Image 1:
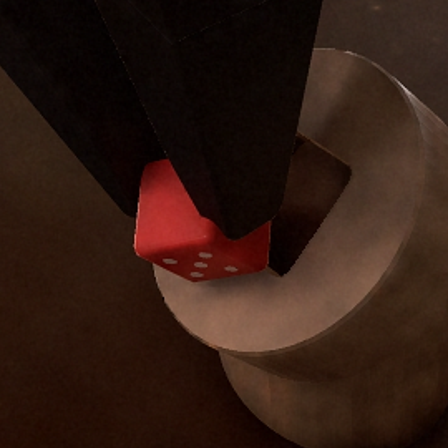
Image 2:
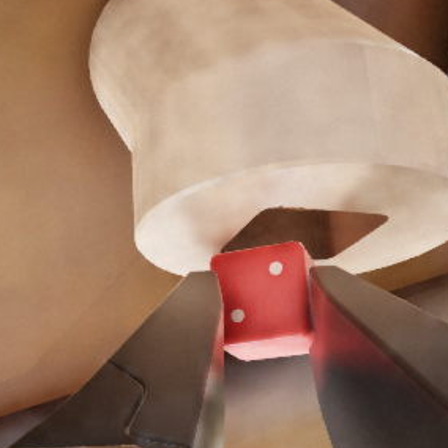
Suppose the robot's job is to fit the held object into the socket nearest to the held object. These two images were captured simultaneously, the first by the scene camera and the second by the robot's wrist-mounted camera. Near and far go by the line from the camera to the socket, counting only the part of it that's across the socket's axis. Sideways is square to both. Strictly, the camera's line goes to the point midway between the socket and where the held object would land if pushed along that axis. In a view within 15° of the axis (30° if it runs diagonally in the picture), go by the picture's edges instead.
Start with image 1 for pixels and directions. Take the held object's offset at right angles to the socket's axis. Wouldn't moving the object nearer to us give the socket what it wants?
Yes
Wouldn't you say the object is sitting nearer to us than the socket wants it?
No
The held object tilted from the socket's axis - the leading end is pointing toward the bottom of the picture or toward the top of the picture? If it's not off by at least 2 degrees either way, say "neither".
neither
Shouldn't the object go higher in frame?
Yes
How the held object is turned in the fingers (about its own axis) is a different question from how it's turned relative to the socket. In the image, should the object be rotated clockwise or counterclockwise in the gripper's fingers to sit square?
clockwise
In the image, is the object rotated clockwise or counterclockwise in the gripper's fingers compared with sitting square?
counterclockwise
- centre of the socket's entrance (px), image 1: (277, 196)
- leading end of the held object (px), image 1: (234, 234)
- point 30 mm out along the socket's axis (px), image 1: (143, 110)
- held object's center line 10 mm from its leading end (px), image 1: (192, 210)
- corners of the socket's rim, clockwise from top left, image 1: (273, 114), (358, 169), (281, 283), (201, 222)
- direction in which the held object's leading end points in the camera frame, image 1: [0.52, 0.28, 0.81]
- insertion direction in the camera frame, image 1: [0.52, 0.29, 0.80]
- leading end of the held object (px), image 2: (264, 258)
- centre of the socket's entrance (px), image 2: (300, 236)
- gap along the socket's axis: 1 mm
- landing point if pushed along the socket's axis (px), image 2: (264, 253)
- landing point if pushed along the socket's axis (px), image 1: (237, 235)
